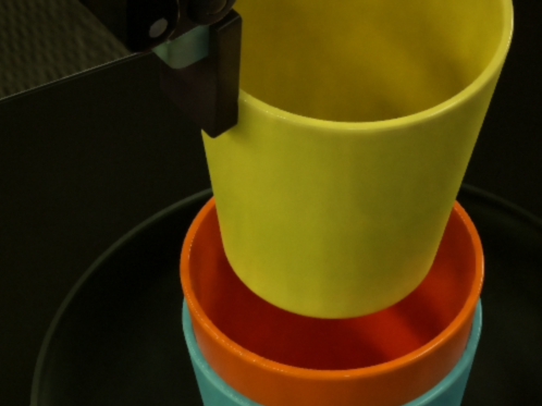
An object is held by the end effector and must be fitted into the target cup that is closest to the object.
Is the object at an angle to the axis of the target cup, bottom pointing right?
No

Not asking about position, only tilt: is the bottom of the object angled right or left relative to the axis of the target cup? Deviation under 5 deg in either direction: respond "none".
none

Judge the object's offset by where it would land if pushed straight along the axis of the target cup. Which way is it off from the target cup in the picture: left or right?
Left

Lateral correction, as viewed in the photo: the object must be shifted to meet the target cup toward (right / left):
Right

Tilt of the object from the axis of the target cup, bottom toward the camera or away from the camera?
Away

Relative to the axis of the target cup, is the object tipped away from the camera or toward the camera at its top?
Toward

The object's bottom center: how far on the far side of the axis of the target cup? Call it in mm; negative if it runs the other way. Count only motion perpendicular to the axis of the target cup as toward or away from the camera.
4.3
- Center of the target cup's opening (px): (332, 261)
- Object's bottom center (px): (329, 239)
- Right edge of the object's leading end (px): (436, 242)
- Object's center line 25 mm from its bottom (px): (334, 173)
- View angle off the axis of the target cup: 42 deg
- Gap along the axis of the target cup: 3.7 mm
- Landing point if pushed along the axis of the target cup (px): (329, 248)
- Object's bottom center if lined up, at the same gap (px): (332, 251)
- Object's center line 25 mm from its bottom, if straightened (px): (329, 170)
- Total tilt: 4 deg
